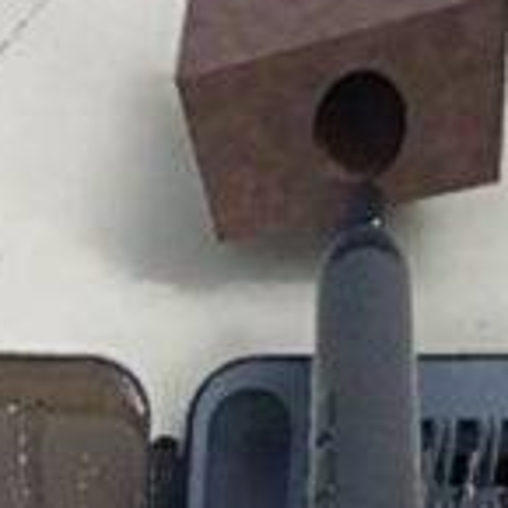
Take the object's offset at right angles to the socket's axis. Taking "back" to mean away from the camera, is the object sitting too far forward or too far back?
too far back
